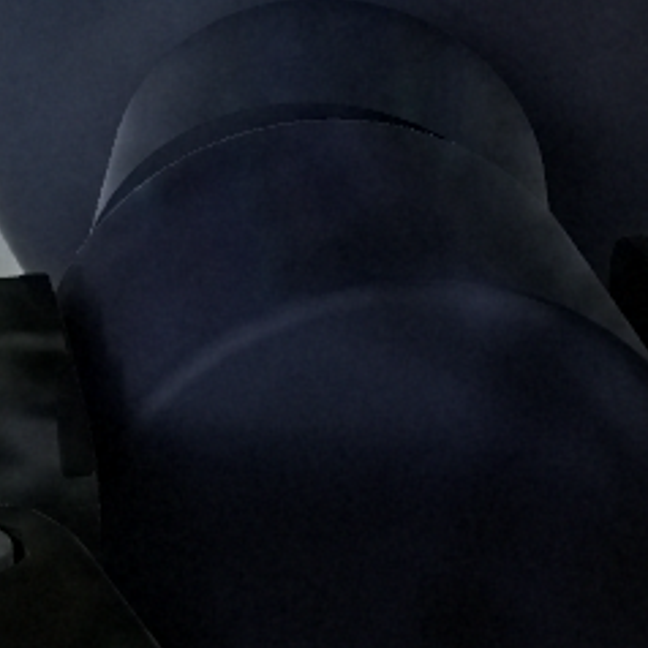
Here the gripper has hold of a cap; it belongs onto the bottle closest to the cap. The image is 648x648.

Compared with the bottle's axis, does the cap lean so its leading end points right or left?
Left

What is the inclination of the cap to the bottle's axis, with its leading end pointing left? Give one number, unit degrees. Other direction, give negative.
+13

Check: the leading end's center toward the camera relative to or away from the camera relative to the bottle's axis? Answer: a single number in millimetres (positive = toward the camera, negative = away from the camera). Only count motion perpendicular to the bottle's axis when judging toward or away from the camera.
-2

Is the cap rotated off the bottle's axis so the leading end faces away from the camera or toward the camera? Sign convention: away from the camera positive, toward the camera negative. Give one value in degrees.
+3

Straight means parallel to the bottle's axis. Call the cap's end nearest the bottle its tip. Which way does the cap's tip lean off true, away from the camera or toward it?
Away

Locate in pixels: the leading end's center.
(314, 374)

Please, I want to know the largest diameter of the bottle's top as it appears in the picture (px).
486

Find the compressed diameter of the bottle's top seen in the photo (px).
412

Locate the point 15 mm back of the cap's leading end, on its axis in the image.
(357, 480)

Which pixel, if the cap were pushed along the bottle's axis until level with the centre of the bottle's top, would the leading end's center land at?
(317, 337)

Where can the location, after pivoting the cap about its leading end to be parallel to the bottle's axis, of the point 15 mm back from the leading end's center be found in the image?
(306, 485)
